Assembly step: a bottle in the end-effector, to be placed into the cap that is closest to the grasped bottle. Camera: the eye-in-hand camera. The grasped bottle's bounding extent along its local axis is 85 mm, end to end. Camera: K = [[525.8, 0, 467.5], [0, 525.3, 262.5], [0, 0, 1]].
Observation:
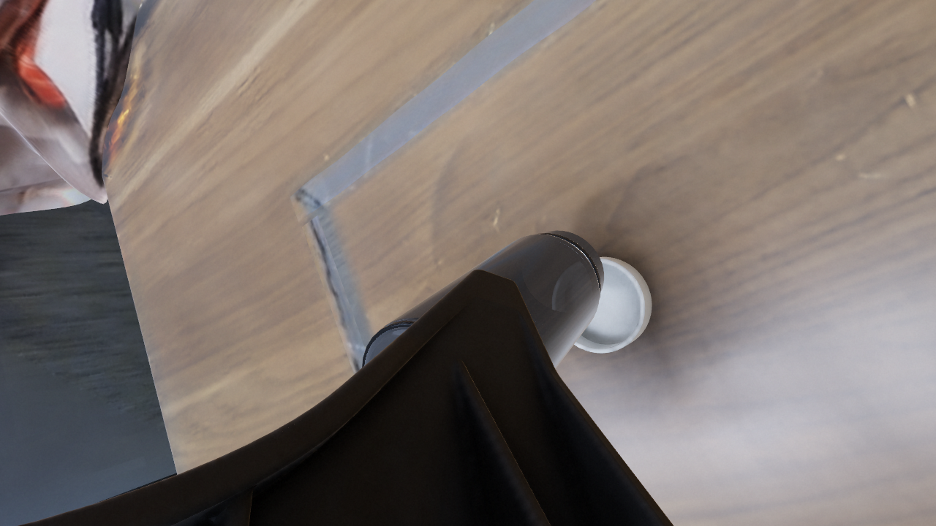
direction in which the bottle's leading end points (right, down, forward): [0.49, -0.31, 0.81]
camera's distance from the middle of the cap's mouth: 20.1 cm
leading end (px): [561, 272]

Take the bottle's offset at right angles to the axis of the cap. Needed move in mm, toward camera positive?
3 mm

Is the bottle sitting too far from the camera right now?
Yes
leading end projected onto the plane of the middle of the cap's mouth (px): [579, 269]
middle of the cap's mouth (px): [595, 305]

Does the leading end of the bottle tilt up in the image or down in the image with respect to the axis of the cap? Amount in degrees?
up, 16°

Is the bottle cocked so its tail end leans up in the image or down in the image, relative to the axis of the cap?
down
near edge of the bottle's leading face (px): [601, 262]
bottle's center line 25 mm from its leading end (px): [533, 298]

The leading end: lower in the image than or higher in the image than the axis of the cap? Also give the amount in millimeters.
higher, 14 mm

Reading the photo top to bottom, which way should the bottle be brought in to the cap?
Toward the bottom
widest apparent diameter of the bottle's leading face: 87 px
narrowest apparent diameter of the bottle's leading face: 76 px
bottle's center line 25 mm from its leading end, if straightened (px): [529, 276]
